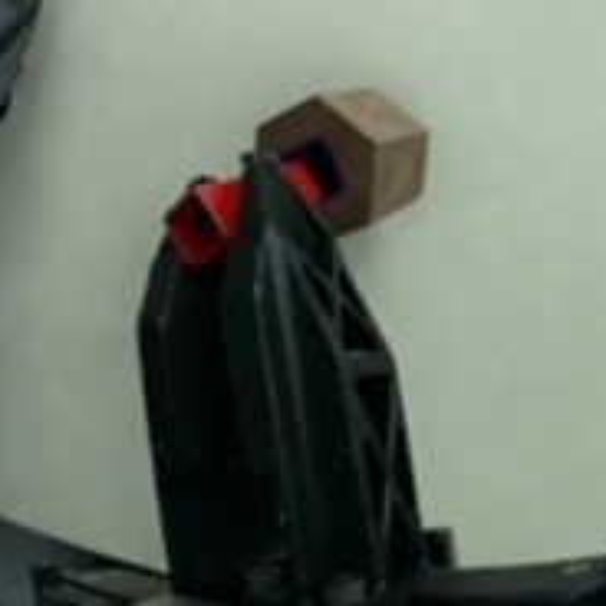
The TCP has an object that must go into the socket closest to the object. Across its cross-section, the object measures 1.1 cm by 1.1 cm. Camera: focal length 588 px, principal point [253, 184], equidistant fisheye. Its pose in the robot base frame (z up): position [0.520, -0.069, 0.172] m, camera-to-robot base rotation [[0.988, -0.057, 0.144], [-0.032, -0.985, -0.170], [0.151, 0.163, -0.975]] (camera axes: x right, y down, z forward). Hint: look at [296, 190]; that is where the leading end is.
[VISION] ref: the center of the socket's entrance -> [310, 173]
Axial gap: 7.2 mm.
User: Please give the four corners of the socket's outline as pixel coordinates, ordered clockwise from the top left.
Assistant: [278, 158], [321, 137], [343, 190], [299, 208]
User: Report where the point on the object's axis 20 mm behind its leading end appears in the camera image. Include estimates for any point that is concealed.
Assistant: [243, 210]
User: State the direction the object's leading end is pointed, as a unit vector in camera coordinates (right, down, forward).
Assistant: [0.55, -0.17, 0.81]
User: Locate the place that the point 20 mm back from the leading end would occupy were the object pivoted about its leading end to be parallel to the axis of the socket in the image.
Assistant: [242, 208]
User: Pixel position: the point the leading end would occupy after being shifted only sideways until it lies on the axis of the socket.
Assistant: [294, 178]
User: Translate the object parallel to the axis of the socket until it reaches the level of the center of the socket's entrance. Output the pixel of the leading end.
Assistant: [312, 185]
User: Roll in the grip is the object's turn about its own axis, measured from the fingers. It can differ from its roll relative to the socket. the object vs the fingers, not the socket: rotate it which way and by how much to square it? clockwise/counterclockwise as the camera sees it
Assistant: clockwise, 12°
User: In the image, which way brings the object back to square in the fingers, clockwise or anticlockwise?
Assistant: clockwise
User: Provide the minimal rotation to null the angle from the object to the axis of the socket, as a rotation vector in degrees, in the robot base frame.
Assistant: [-1, -1, 0]
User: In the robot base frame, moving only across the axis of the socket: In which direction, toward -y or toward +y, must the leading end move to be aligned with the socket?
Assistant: +y
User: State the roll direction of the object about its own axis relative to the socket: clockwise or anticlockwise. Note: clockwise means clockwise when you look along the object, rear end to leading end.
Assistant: anticlockwise
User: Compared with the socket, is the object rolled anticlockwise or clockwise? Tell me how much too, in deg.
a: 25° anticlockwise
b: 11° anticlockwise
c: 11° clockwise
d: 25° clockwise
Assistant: b
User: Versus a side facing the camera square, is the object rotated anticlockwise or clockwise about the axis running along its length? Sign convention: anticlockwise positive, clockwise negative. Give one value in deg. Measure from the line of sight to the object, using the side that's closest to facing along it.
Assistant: 14
